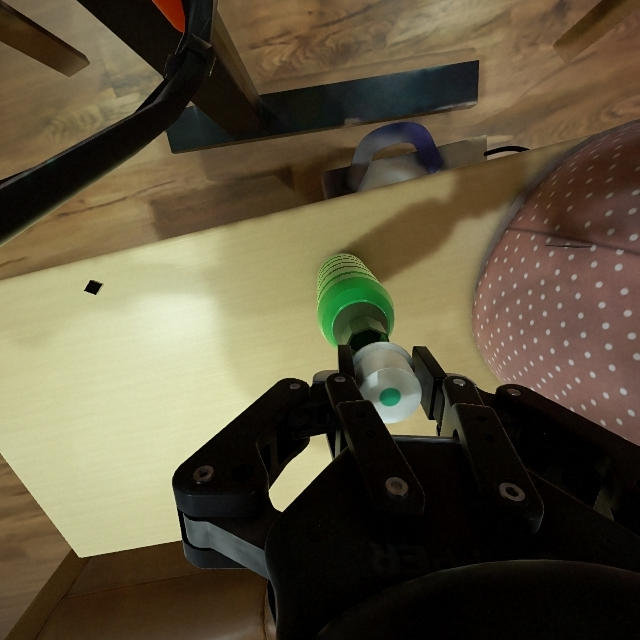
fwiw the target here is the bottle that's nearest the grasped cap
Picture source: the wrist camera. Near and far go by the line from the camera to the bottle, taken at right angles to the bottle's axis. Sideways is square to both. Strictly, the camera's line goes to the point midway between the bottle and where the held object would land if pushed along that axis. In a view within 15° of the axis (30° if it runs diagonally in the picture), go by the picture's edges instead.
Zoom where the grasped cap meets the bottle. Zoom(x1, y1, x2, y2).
zoom(290, 290, 430, 430)
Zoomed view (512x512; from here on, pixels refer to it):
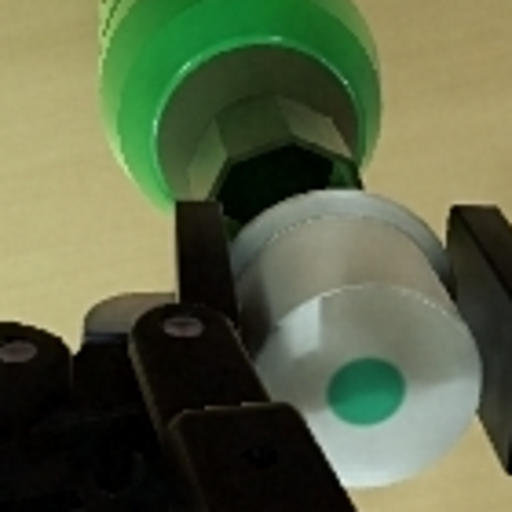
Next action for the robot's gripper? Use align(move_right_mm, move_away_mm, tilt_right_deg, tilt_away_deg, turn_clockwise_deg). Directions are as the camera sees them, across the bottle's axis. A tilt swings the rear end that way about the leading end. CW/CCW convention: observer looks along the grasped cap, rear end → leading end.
align(-2.0, -3.6, 0, 1, 0)
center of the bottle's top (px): (284, 218)
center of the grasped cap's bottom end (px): (330, 300)
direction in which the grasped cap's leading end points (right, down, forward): [-0.01, -0.33, 0.94]
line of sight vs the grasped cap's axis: 31°
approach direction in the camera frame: [-0.01, -0.34, 0.94]
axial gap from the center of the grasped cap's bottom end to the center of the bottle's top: 22.2 mm
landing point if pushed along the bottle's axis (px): (303, 232)
